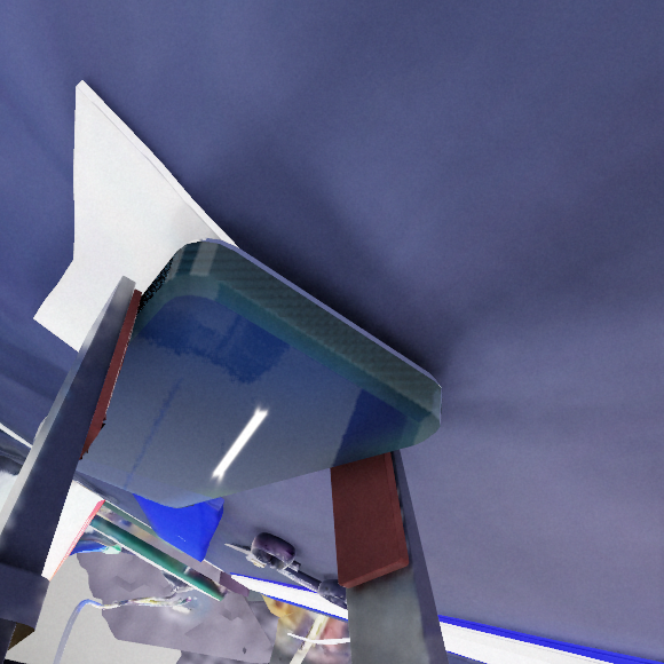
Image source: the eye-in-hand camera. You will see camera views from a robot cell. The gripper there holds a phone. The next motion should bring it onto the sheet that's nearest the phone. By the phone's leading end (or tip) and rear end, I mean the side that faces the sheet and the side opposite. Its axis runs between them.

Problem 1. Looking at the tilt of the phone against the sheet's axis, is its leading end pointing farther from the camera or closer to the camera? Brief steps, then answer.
Leading end at (187, 411)
10 mm back along its center line: (179, 436)
If it were straight, that would be at (172, 434)
The difference has a component of 1.1 px closer to the camera
At about 0.73 px/mm, that's 1.1 / 0.73 = 1.5 mm
Its rear end leans asin(1.5 / 10) = 9° that way, so its leading end points farther from the camera
=> Farther
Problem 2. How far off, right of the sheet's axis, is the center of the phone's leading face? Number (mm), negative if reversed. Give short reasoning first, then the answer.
Leading end at (187, 411), sheet at (156, 339)
Gap along the axis ≈ 21.9 mm
Pushed straight on, it lands at (217, 363)
Its miss has a component of 64.0 px right
Scale that way ≈ 2.65 px/mm
Offset = 64.0 / 2.65 = 24.2 mm
=> +24.2
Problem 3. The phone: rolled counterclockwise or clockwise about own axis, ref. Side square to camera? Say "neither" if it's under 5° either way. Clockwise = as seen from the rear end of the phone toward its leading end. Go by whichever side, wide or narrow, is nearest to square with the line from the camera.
Clockwise
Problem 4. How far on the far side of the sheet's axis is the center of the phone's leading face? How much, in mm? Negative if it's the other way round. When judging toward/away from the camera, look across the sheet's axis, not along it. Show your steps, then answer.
Leading end at (187, 411), sheet at (156, 339)
Gap along the axis ≈ 21.9 mm
Pushed straight on, it lands at (217, 363)
Its miss has a component of 14.3 px closer to the camera
Scale that way ≈ 1.01 px/mm
Offset = 14.3 / 1.01 = 14.2 mm
=> -14.2
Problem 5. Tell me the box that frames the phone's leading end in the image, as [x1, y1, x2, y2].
[39, 219, 457, 484]
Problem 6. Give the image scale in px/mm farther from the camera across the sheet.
1.0
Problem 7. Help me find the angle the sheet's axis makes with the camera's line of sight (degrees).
68°
